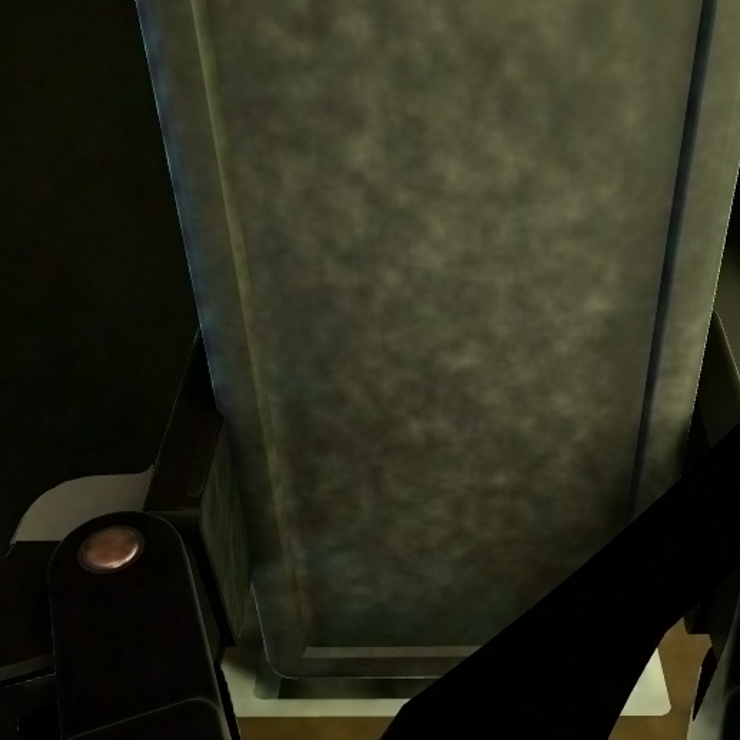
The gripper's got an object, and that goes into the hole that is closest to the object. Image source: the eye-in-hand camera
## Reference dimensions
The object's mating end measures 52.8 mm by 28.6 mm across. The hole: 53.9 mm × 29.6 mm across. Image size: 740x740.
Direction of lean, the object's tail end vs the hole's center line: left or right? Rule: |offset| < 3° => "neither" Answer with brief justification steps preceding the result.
Leading end at (458, 611)
50 mm back along its center line: (456, 307)
If it were straight, that would be at (461, 308)
The difference has a component of 5.3 px left
At about 8.55 px/mm, that's 5.3 / 8.55 = 0.6 mm
Its tail end leans asin(0.6 / 50) = 1° that way, so its leading end points right
So: neither
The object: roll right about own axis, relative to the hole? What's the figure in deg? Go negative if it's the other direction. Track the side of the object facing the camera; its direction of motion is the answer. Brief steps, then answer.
Across its leading end, its midline runs from (288, 613) to (625, 610)
Matched to the hole, that would run from (288, 612) to (626, 610)
So it's rolled about 0°
So: 0
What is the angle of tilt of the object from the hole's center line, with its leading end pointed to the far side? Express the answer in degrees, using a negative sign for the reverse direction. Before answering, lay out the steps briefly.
Leading end at (458, 611)
50 mm back along its center line: (456, 307)
If it were straight, that would be at (461, 308)
The difference has a component of 0.5 px to the far side
At about 3.85 px/mm, that's 0.5 / 3.85 = 0.1 mm
Its tail end leans asin(0.1 / 50) = 0° that way
So: 0
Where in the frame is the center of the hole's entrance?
(443, 624)
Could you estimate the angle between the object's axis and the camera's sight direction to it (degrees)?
45°
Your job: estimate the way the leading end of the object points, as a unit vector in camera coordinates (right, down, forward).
[-0.02, 0.78, 0.63]
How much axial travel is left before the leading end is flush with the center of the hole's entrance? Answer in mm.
3.2 mm
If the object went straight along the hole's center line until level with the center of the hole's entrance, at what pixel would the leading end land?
(458, 626)
